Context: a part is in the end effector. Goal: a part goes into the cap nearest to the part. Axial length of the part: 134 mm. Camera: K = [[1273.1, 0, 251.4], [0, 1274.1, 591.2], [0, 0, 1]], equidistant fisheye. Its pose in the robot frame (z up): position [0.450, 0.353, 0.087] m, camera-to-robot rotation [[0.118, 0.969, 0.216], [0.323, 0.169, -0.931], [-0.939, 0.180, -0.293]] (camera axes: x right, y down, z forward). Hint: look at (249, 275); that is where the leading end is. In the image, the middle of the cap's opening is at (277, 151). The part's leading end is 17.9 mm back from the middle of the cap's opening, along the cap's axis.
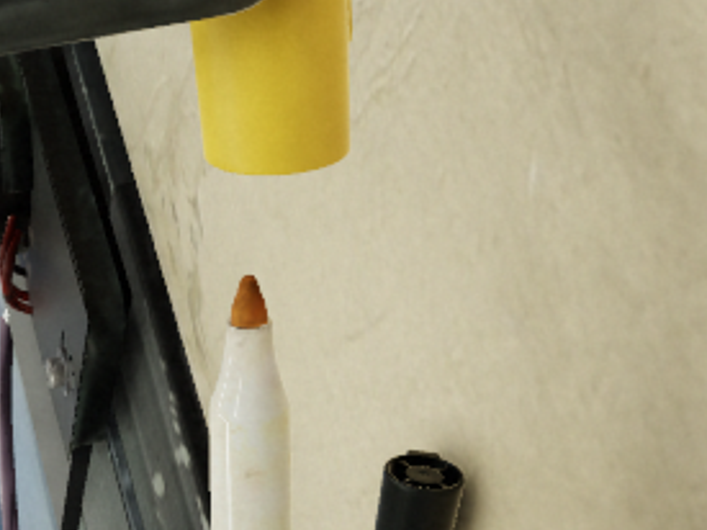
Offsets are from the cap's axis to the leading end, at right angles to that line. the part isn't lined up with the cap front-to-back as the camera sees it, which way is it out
back, away from the camera
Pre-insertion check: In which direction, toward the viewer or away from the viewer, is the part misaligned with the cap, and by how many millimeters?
Away from the viewer, 17 mm
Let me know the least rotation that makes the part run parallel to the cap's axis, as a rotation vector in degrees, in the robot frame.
[2, 5, -4]
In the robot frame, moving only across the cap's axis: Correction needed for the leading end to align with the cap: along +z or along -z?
+z
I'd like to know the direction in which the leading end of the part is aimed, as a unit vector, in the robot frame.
[-0.93, 0.37, 0.02]
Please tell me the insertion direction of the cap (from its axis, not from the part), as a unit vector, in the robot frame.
[-0.90, 0.43, 0.11]
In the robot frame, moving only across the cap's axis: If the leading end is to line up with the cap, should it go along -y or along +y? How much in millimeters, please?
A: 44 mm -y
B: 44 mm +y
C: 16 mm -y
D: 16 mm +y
D
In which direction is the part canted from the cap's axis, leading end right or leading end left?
right
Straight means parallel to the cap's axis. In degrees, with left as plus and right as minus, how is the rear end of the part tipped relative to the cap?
+4°
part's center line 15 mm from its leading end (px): (250, 421)
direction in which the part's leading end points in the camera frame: [-0.01, -0.83, -0.55]
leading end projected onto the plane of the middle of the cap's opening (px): (233, 90)
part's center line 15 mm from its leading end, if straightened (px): (260, 414)
